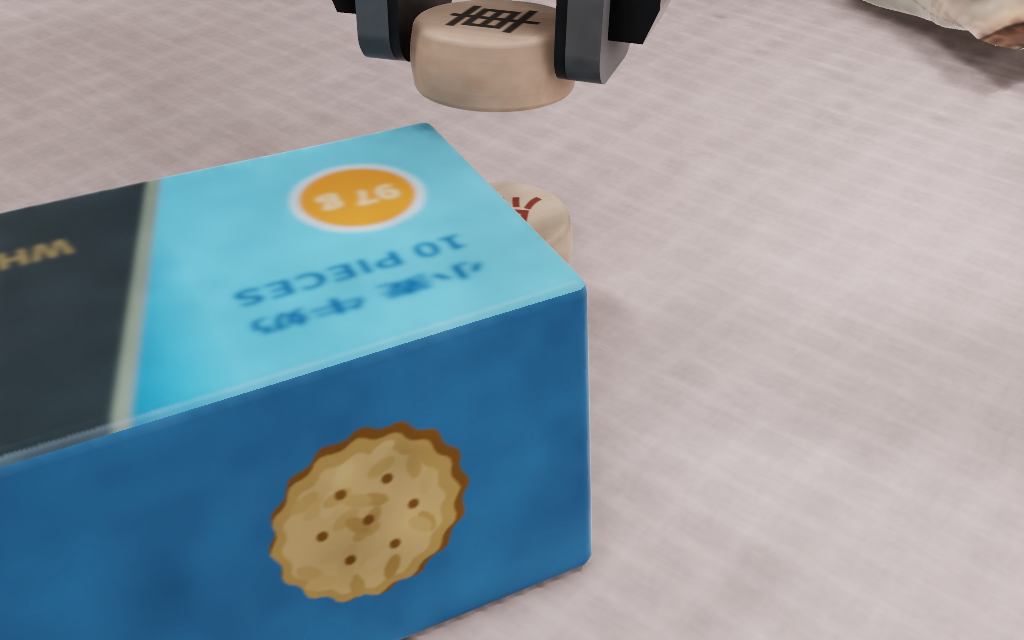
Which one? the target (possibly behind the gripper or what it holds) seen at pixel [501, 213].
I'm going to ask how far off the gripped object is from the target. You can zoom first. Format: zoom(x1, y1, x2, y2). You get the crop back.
zoom(230, 0, 690, 460)
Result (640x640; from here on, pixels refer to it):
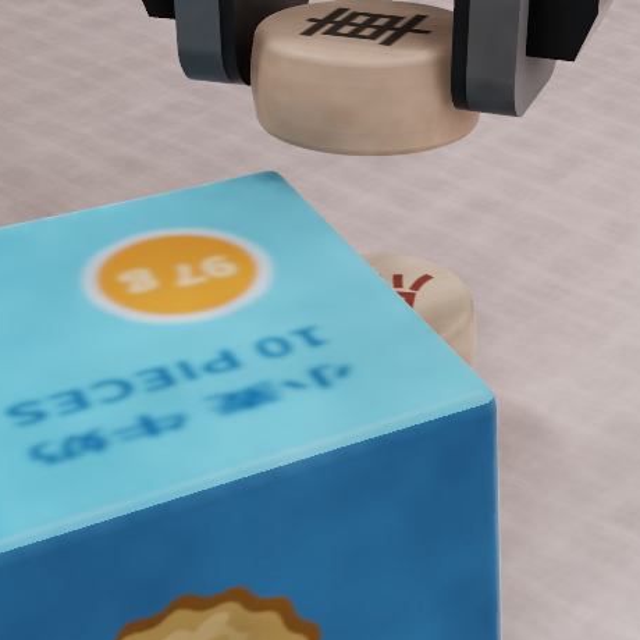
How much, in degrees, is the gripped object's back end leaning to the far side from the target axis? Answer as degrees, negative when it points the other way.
7
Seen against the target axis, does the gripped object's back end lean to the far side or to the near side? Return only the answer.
far side
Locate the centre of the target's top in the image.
(378, 297)
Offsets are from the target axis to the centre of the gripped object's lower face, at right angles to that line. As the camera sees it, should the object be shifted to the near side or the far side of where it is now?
the far side
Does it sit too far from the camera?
No.
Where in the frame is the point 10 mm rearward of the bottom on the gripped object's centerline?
(368, 30)
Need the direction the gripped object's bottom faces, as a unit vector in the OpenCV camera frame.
[-0.01, 0.87, 0.50]
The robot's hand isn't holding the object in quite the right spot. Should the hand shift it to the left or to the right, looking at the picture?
It should shift it to the right.
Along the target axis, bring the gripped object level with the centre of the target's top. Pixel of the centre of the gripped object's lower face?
(368, 352)
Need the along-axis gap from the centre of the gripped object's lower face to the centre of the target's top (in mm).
30.1
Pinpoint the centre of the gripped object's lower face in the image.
(368, 121)
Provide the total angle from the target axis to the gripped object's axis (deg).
7
